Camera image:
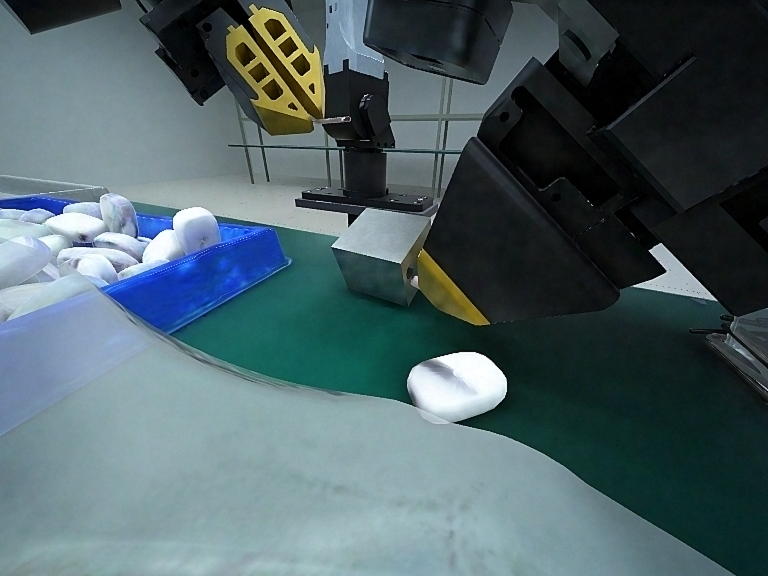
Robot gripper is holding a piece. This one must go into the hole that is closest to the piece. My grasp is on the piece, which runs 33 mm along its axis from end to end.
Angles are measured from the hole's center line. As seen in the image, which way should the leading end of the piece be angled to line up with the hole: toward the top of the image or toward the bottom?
bottom
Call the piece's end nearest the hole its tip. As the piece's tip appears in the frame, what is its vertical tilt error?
Tip tilted up
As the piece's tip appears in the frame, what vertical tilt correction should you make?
Tip tilted down
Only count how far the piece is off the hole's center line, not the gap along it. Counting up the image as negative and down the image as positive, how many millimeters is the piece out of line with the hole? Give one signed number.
+3.7 mm
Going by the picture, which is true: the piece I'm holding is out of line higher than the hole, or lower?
lower
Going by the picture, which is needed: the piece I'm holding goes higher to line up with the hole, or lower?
higher
